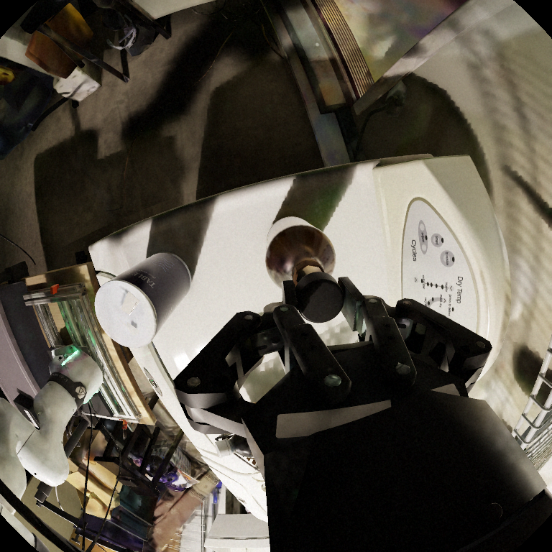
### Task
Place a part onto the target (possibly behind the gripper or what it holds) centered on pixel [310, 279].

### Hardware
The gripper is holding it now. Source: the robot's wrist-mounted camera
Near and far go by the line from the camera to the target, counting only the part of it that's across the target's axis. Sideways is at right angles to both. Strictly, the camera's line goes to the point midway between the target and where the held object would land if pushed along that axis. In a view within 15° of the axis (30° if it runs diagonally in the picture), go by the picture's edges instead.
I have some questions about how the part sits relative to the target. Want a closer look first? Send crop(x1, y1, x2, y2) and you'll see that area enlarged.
crop(270, 240, 370, 340)
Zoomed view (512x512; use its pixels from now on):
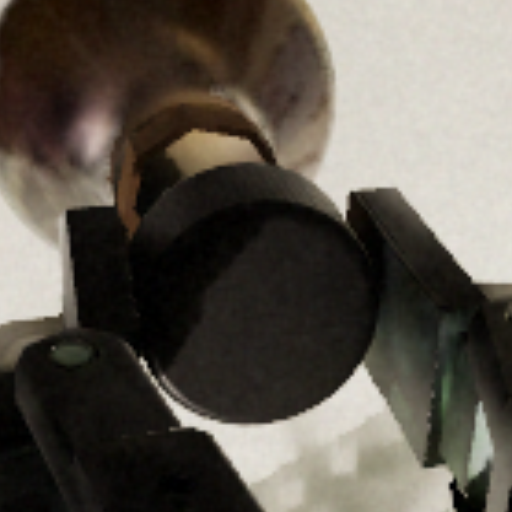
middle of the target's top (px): [206, 202]
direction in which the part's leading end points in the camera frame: [-0.03, -0.33, 0.94]
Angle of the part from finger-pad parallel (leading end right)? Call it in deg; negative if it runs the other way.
0
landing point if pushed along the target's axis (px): [213, 216]
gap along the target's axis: 22.5 mm
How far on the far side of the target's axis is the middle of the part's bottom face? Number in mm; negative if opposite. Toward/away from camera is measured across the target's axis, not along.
2.5
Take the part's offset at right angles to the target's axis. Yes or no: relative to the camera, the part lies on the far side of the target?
Yes
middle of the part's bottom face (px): [239, 273]
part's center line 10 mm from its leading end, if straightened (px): [253, 302]
